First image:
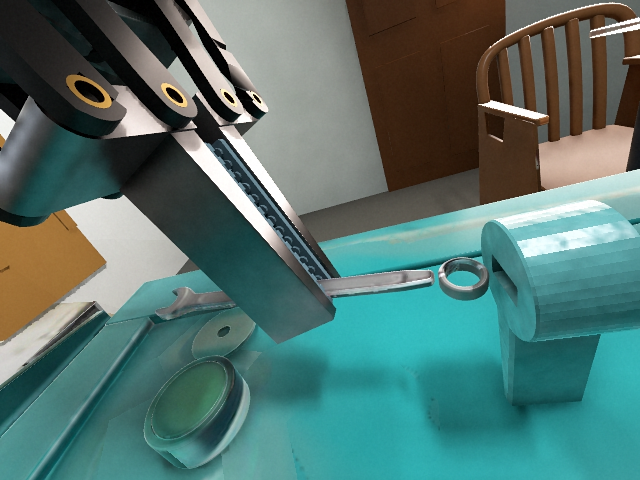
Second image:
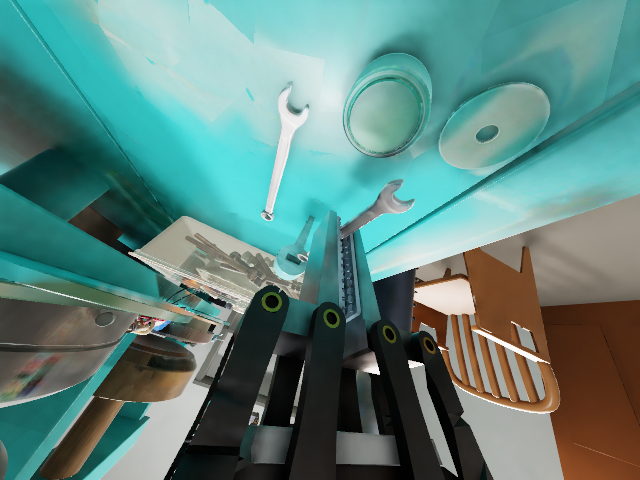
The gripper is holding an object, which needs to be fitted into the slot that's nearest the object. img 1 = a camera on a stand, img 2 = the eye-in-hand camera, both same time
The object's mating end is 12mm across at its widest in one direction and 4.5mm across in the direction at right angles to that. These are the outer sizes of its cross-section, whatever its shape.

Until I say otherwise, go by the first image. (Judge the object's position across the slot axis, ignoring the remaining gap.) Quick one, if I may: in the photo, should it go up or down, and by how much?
Down, 1.4 mm
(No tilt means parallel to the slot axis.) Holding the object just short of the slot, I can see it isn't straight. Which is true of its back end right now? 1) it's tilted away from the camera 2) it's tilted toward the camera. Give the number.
1
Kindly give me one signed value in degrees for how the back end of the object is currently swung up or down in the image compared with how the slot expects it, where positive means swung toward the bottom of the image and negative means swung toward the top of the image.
-5°
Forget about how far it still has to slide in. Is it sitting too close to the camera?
No
